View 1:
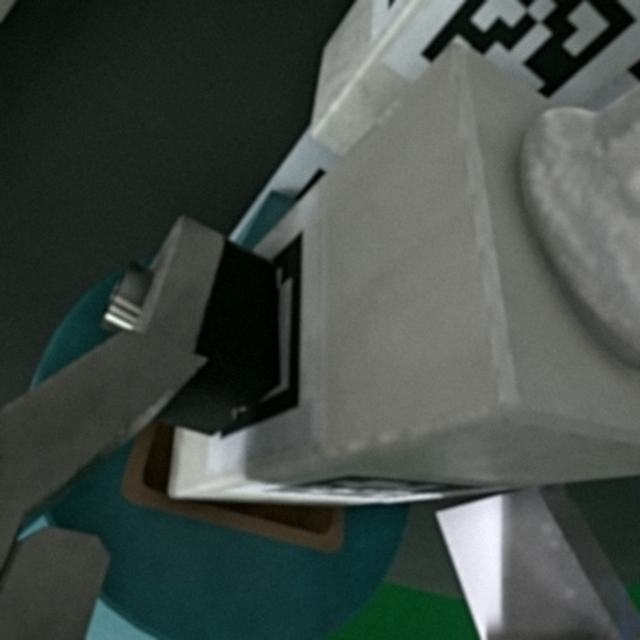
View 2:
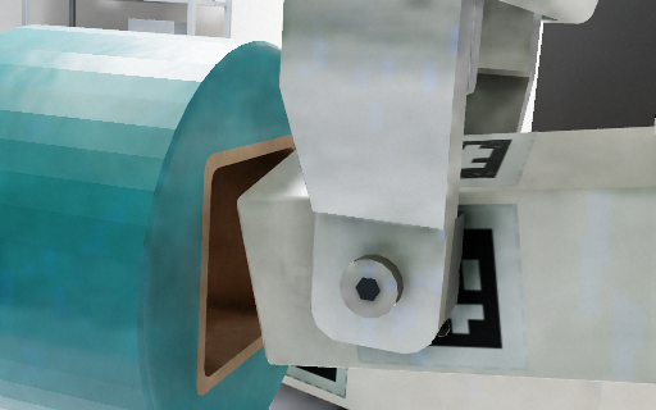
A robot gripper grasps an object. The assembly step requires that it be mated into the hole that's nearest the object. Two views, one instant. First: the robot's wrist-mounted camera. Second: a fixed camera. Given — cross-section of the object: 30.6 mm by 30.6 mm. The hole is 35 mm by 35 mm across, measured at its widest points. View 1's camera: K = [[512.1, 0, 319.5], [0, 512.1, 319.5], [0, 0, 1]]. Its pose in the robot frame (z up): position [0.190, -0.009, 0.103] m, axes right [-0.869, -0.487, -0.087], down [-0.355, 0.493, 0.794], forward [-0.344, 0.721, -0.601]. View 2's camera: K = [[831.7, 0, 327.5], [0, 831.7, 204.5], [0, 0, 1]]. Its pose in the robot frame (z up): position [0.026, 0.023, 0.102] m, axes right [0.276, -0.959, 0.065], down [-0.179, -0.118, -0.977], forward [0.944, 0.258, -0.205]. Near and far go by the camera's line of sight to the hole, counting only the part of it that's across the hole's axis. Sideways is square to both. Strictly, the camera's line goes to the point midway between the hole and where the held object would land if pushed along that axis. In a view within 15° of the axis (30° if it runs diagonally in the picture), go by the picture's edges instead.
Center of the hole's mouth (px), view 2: (253, 253)
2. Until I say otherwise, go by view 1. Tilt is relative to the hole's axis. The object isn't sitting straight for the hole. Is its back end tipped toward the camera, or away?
Toward
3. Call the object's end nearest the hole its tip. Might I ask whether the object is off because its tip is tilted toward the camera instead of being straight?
No
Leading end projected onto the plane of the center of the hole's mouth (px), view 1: (249, 421)
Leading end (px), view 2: (284, 248)
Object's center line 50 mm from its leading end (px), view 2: (577, 247)
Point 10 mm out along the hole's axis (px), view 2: (305, 261)
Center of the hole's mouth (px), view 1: (259, 417)
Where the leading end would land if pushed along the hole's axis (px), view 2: (257, 243)
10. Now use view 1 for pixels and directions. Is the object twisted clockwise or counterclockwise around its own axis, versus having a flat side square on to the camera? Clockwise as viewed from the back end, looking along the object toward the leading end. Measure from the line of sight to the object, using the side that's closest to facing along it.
Clockwise
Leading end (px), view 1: (262, 411)
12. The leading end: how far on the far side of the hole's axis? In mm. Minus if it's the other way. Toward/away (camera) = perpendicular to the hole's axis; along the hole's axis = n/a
-2.2
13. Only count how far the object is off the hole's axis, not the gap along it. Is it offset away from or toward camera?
Toward
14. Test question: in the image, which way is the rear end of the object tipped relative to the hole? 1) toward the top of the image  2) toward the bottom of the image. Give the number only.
2
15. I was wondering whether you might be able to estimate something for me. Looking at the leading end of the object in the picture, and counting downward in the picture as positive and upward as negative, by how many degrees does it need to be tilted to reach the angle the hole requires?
+6°
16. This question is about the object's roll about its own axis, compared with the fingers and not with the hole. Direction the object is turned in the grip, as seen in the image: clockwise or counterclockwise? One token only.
counterclockwise
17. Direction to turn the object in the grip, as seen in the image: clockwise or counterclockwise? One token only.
clockwise
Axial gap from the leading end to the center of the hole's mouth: 5.2 mm
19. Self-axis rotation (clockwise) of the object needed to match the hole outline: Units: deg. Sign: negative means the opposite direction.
11
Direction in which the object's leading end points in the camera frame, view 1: [-0.53, 0.34, 0.78]
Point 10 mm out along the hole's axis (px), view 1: (285, 397)
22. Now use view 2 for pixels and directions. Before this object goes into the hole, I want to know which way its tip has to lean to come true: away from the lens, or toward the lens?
Toward the lens
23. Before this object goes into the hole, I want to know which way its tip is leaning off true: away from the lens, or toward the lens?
Away from the lens
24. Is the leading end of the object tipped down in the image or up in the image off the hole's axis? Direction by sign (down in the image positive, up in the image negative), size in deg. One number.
8
